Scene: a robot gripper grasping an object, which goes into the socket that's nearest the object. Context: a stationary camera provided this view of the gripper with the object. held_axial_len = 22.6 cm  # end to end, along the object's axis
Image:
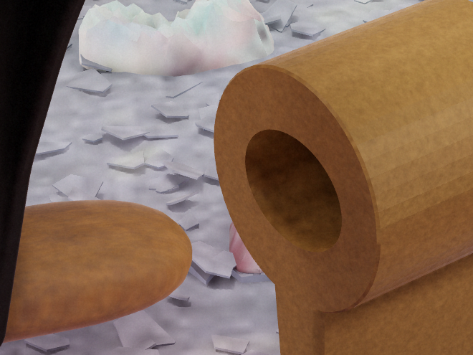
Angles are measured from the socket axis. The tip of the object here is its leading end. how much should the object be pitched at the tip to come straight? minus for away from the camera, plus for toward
+7°
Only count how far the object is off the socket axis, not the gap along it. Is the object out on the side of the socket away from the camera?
Yes
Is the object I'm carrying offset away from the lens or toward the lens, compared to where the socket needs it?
It's offset away from the lens.
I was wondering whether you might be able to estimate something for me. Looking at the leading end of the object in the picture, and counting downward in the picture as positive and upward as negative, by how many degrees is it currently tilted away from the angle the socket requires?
+10°
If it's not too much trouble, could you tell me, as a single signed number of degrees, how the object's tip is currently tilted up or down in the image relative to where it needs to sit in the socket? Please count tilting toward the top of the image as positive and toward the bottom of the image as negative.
-10°
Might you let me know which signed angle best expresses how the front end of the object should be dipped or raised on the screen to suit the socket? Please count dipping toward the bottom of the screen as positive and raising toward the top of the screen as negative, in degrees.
-10°
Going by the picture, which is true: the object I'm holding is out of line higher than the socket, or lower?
lower
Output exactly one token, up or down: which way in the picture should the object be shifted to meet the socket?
up
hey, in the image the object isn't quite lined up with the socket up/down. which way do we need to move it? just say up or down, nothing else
up
